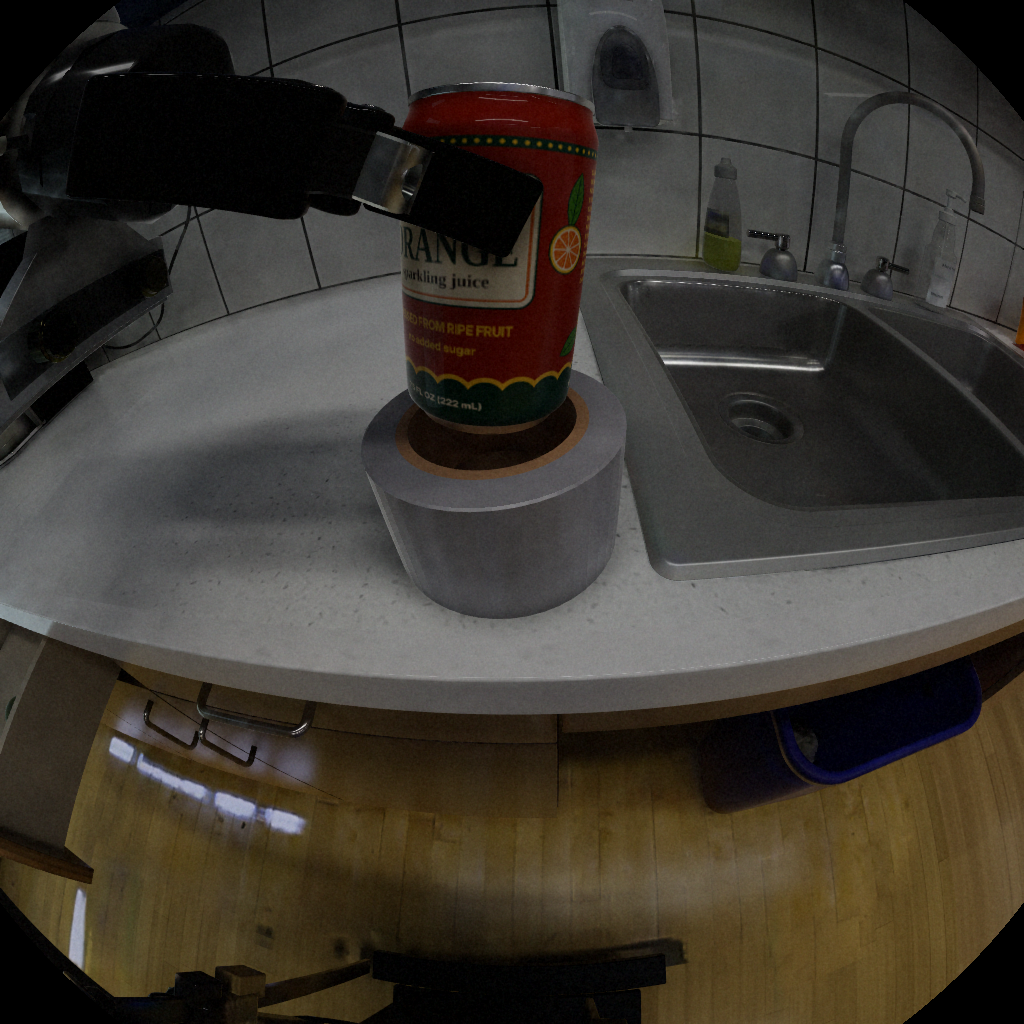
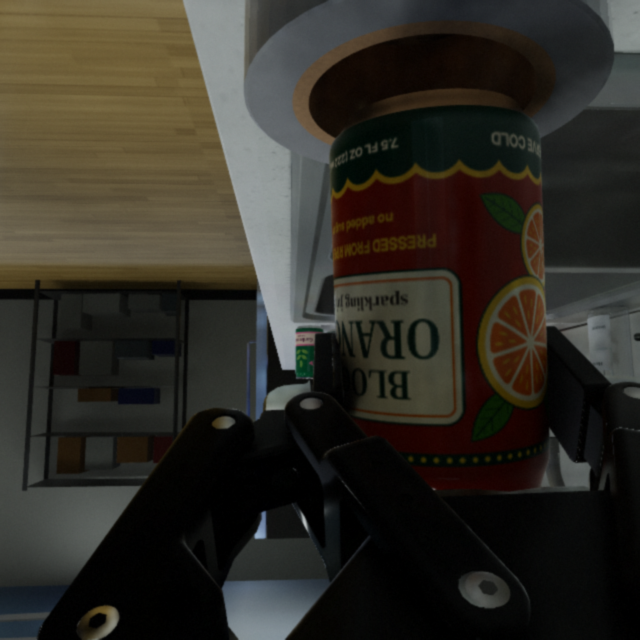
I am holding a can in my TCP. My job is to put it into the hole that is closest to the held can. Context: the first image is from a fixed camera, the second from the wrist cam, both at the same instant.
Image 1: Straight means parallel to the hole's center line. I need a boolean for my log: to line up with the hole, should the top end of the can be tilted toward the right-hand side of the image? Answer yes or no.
no

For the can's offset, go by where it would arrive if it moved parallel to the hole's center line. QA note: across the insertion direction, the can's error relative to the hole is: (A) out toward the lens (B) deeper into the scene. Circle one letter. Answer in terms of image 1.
B
